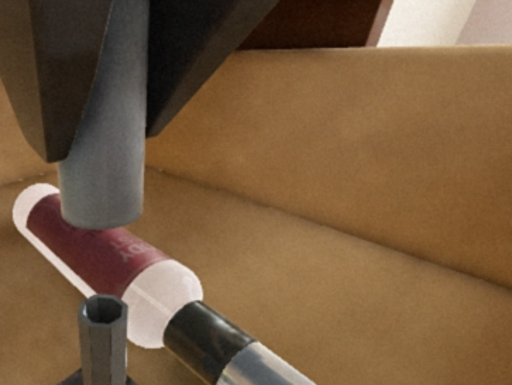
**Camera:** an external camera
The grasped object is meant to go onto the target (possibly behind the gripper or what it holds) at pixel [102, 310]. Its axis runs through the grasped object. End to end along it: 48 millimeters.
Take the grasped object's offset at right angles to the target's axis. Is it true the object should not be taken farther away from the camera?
Yes
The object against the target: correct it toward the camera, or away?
toward the camera
